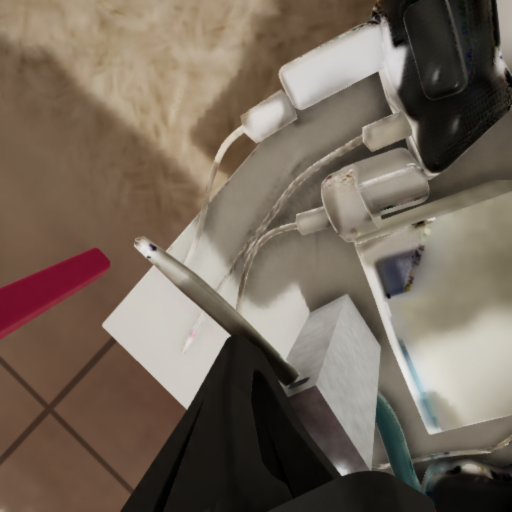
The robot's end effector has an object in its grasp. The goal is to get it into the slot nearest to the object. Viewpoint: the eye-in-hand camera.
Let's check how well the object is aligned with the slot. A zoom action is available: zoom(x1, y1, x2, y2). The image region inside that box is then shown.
zoom(230, 300, 340, 410)
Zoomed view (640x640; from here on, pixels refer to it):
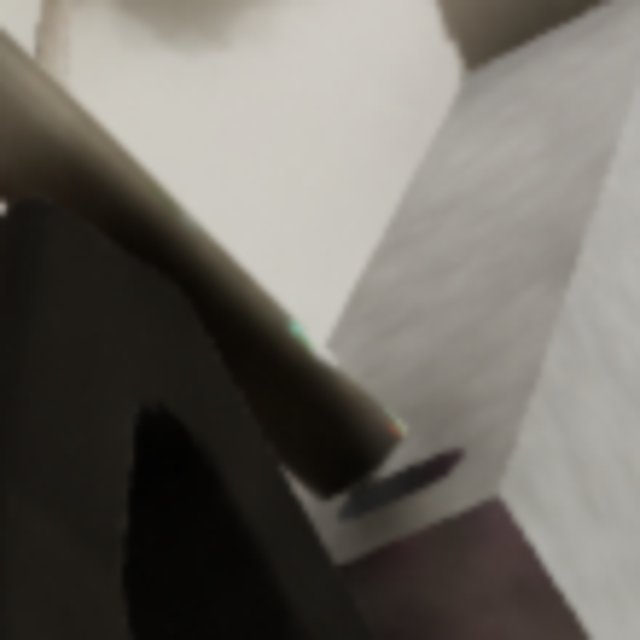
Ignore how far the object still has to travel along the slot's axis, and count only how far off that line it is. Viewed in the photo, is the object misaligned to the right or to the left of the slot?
Left
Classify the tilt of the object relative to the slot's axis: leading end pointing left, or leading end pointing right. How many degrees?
15° right
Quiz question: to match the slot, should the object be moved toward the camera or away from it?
Toward it
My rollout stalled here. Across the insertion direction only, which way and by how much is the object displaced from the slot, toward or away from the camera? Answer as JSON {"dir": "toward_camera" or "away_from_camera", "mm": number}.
{"dir": "away_from_camera", "mm": 4.2}
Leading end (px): (373, 474)
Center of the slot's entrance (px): (400, 484)
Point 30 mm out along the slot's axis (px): (137, 72)
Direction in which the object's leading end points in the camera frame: [0.73, 0.68, 0.05]
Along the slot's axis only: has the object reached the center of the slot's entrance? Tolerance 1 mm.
Yes
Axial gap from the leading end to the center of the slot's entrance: 0.1 mm
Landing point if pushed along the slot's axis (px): (374, 475)
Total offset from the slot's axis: 4.3 mm
